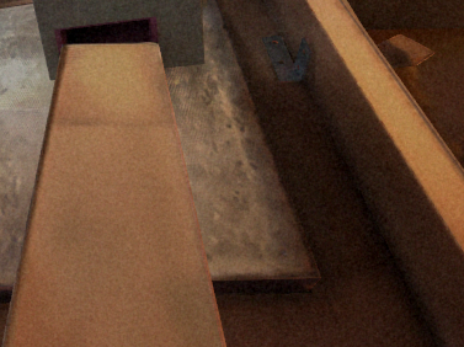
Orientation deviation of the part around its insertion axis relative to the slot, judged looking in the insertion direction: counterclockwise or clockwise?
clockwise
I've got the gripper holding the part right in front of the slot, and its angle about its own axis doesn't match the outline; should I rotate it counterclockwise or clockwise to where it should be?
Rotate it 6° counterclockwise.
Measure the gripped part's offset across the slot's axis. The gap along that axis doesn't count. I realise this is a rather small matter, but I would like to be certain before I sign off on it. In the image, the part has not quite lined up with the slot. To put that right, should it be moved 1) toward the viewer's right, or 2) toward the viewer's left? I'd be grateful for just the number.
2
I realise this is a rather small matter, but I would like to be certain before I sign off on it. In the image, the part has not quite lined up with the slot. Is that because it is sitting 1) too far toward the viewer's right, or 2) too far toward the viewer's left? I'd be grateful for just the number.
1
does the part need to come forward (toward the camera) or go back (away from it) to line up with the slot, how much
forward, 2.1 mm
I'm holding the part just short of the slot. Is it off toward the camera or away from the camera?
It's off away from the camera.
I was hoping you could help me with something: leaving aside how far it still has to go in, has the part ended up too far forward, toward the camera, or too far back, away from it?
back
